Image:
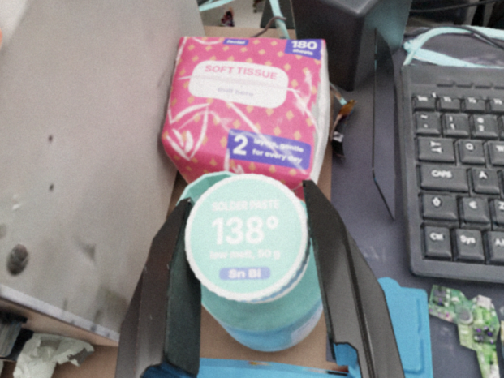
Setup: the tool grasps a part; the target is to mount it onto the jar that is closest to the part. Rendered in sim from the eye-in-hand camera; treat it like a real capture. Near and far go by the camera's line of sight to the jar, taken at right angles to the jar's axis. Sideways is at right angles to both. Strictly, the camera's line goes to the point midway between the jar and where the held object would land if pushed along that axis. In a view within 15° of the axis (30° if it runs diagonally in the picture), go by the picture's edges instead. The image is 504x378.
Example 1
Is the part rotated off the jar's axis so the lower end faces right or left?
right

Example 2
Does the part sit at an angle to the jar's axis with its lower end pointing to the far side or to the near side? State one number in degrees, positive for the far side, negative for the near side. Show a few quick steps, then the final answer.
If it were straight, the part would be seen about 21° from end-on
It's seen about 13° from end-on
Its back end leans 21 - 13 = 8° to the near side, so its lower end points to the far side
Answer: 8

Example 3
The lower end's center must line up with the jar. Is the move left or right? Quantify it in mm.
7.2 mm left

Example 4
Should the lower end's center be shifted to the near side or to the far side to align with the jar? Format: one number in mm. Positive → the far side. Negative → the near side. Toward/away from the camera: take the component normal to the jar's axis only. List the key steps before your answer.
Lower end at (252, 239), jar at (218, 209)
Gap along the axis ≈ 11.9 mm
Pushed straight on, it lands at (255, 251)
Its miss has a component of 52.9 px to the near side
Scale that way ≈ 2.61 px/mm
Offset = 52.9 / 2.61 = 20.3 mm
Answer: 20.3

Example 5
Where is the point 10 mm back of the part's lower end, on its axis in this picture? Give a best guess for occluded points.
(246, 234)

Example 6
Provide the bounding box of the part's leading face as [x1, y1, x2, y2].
[195, 183, 311, 302]

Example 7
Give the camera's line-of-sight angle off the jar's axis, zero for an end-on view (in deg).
26

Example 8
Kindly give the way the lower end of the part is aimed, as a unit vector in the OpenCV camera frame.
[0.13, 0.35, 0.93]

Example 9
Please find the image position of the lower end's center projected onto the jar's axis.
(212, 195)

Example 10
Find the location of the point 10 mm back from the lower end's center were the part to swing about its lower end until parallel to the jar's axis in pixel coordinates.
(248, 228)

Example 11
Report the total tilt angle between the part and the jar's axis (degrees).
12
